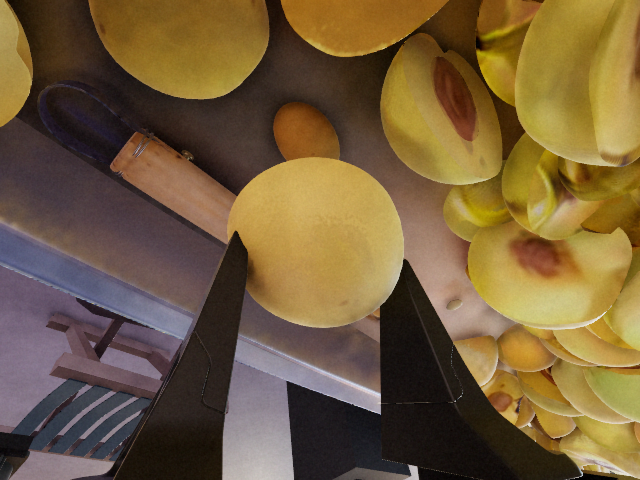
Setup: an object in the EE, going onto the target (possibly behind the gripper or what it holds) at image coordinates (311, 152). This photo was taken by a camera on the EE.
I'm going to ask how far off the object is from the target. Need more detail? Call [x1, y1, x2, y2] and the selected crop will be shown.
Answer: [180, 70, 440, 330]
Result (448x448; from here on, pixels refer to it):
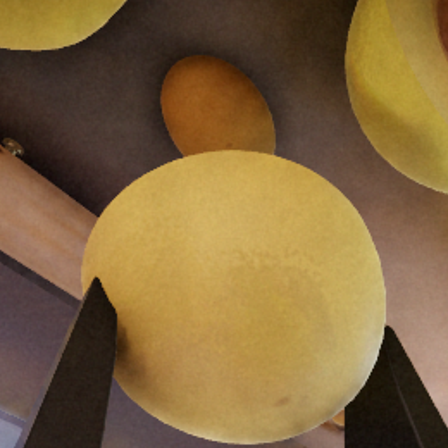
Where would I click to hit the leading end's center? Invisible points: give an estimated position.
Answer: (240,295)
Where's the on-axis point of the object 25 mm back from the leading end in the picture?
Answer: (270,377)
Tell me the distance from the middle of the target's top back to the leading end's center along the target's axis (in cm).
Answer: 5.3 cm
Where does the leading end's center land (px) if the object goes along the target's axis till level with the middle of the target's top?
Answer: (212,175)
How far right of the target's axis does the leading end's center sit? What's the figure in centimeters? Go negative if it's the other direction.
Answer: -0.6
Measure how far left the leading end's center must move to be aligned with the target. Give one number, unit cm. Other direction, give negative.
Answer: -0.6
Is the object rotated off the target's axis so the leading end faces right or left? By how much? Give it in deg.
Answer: Left, 5°
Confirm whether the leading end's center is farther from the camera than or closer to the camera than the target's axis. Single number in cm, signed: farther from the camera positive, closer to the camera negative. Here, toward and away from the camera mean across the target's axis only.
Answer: 0.9
